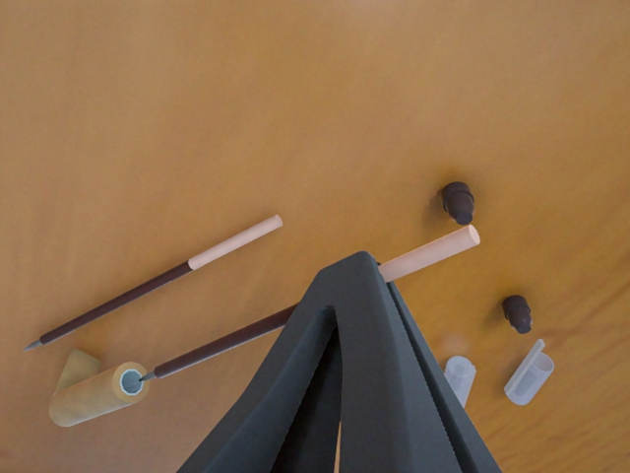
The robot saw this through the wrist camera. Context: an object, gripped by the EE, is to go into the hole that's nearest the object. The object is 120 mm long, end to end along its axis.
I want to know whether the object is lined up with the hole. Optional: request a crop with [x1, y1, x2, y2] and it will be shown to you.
[80, 320, 180, 420]
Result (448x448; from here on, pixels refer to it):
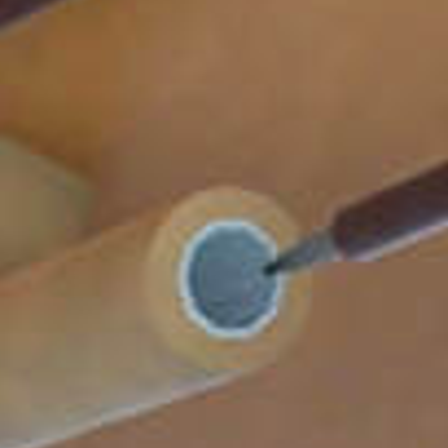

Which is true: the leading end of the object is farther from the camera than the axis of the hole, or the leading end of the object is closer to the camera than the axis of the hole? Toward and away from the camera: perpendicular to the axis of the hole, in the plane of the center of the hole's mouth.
farther

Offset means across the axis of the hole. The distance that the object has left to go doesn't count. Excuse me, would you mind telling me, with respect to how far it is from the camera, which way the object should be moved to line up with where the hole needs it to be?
Nearer the camera

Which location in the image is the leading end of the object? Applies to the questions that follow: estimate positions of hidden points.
[263, 272]

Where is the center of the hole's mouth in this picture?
[232, 278]

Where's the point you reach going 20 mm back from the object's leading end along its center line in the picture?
[421, 202]

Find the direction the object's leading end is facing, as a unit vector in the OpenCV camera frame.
[-0.72, 0.39, 0.58]

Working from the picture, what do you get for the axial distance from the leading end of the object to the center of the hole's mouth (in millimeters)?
0.6 mm

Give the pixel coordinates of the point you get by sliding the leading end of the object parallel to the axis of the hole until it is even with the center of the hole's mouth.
[259, 273]
